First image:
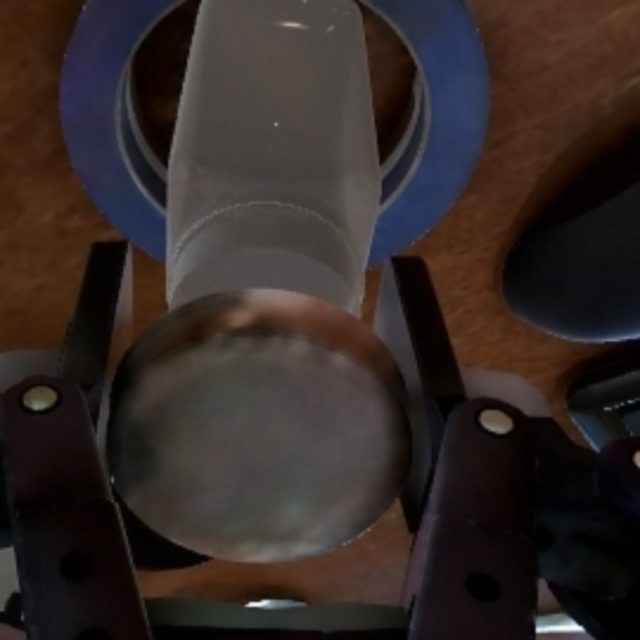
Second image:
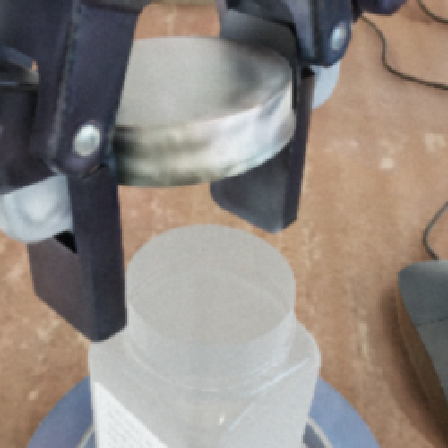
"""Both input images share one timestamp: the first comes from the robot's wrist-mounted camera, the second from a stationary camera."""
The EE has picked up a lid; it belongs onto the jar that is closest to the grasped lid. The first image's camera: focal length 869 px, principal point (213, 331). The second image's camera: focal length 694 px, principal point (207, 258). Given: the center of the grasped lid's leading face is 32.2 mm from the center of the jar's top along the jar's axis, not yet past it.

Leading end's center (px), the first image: (257, 413)
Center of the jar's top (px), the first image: (263, 324)
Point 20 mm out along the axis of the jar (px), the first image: (260, 403)
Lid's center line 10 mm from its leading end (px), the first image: (256, 457)
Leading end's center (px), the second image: (174, 128)
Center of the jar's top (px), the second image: (211, 279)
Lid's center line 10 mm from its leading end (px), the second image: (169, 77)
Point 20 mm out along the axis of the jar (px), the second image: (216, 205)
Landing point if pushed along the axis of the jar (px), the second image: (171, 255)
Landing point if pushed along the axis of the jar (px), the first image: (263, 278)
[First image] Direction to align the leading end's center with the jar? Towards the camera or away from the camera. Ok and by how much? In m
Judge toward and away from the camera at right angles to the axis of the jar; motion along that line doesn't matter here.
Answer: 0.0113 m away
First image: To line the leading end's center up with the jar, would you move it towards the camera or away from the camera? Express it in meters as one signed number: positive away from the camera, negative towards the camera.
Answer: 0.0113
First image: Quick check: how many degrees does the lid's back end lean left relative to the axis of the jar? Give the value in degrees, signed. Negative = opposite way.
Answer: -1
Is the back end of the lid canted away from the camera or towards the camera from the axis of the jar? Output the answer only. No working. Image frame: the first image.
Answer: Towards
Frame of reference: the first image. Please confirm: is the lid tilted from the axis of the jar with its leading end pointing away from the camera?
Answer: Yes
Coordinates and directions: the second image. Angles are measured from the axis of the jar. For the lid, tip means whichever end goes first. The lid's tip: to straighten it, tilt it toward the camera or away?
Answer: Away, by 7°.
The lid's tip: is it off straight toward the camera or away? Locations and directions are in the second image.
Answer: Toward, by 7°.
